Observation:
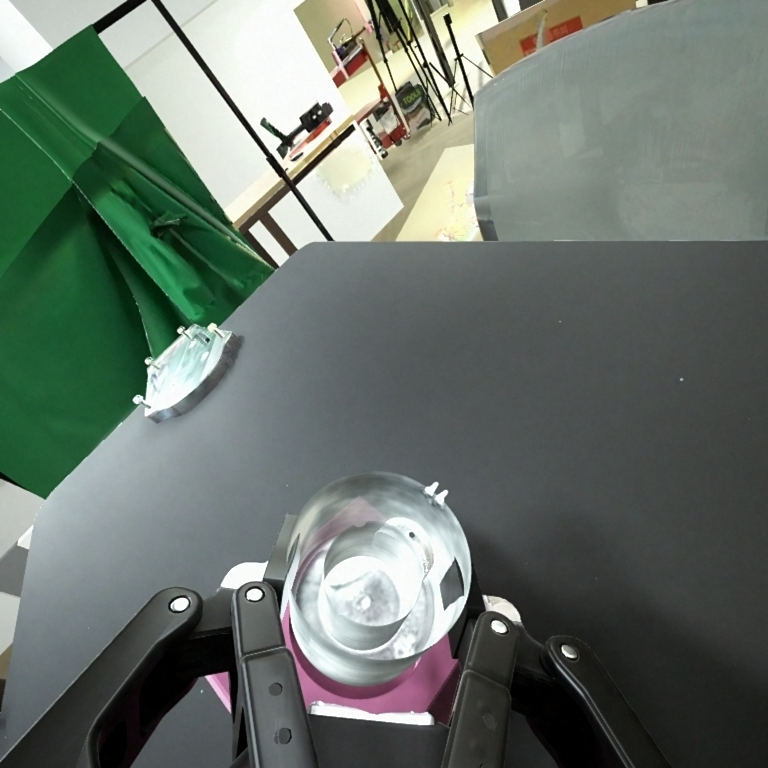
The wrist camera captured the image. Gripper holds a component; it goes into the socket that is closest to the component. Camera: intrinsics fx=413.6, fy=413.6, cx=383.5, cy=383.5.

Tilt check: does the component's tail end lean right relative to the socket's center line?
Yes
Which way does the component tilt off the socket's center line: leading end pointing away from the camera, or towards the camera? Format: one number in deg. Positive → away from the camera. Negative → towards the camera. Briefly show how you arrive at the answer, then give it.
Leading end at (363, 600)
30 mm back along its center line: (373, 573)
If it were straight, that would be at (372, 563)
The difference has a component of 9.0 px towards the camera
At about 2.7 px/mm, that's 9.0 / 2.7 = 3.3 mm
Its tail end leans asin(3.3 / 30) = 6° that way, so its leading end points away from the camera
Answer: 6
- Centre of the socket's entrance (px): (359, 614)
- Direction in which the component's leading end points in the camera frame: [-0.15, 0.69, 0.71]
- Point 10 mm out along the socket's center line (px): (362, 604)
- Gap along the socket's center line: 13.7 mm
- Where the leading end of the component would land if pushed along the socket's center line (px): (359, 614)
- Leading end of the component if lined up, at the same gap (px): (363, 600)
